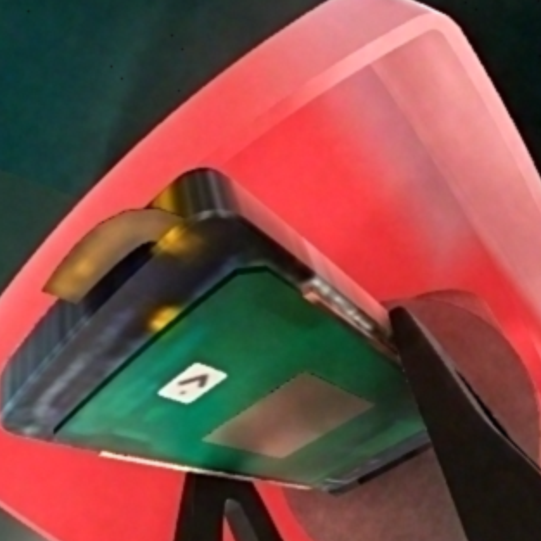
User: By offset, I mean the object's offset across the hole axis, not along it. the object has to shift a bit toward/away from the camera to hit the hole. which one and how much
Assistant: away, 3.3 mm
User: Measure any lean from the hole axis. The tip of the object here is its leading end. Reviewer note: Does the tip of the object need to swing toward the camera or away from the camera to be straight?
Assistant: The tip needs to swing 4.1° away from the camera.
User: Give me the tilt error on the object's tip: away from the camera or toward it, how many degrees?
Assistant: Toward the camera, 4.1°
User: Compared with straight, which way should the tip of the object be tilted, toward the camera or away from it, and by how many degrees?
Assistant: Away from the camera, 4.1°
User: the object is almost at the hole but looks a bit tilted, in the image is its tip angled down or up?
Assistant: its tip is angled down.
